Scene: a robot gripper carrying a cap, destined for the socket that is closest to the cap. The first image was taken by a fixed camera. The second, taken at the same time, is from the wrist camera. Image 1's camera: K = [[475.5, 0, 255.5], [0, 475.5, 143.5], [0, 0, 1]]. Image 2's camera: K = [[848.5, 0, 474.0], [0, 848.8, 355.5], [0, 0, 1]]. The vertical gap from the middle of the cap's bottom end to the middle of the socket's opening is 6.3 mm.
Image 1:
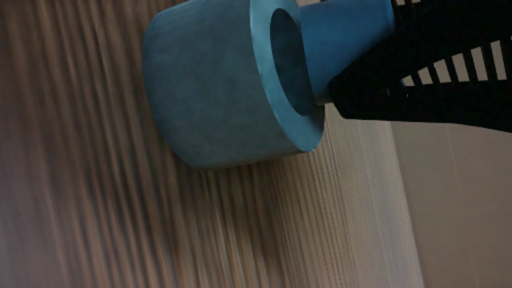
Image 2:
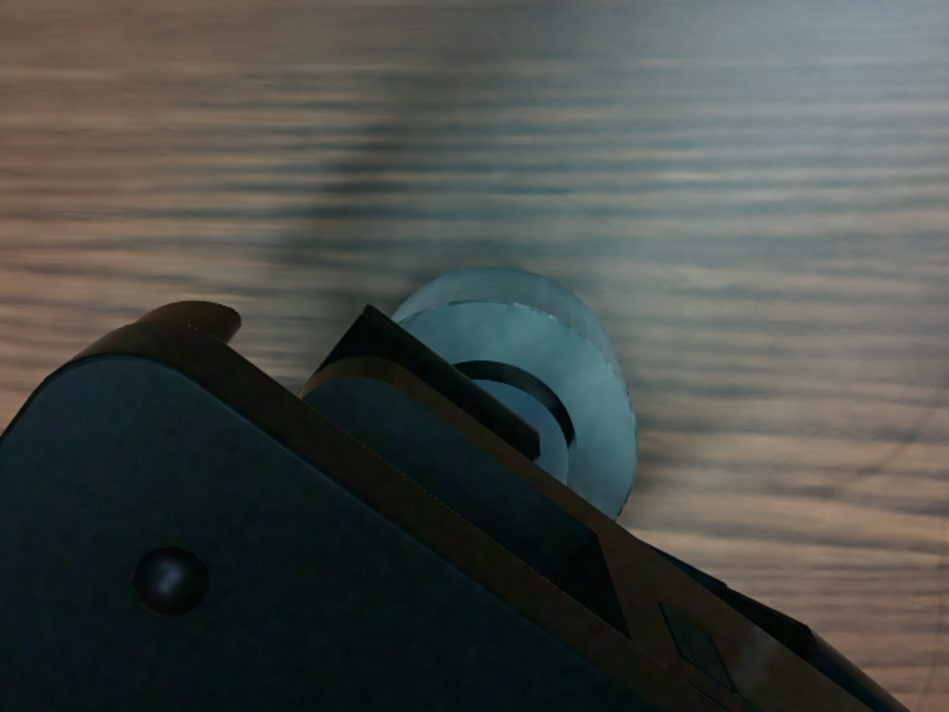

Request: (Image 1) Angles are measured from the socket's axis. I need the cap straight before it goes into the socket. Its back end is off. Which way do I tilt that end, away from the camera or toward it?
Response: Toward the camera.

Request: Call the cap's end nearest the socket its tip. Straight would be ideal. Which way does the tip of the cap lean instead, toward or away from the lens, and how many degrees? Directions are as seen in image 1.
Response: Toward the lens, 12°

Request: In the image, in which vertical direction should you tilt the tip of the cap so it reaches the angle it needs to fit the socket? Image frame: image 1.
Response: Down

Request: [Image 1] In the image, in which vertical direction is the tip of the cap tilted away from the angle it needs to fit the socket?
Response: Up

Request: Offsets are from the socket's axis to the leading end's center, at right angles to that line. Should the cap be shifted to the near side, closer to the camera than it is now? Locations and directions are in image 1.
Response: No

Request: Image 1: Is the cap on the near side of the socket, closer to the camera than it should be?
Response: Yes

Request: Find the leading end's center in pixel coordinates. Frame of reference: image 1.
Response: (309, 56)

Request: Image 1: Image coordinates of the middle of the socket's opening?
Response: (294, 62)

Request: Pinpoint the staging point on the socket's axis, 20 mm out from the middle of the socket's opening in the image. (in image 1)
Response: (352, 46)

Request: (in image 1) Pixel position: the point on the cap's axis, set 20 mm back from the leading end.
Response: (372, 44)

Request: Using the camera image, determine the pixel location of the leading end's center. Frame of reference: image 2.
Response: (481, 454)

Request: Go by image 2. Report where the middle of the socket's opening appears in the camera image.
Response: (482, 450)

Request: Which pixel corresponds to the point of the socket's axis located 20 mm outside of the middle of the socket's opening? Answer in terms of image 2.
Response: (474, 493)

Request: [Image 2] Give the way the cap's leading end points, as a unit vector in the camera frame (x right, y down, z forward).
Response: [0.13, -0.46, 0.88]

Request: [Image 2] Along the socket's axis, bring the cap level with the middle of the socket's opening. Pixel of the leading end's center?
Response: (484, 442)

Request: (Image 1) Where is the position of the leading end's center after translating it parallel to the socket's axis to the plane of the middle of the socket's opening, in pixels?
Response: (292, 61)

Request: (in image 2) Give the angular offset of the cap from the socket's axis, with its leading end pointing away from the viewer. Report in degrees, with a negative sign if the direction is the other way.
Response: -12

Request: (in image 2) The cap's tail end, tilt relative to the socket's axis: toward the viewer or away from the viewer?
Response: Away
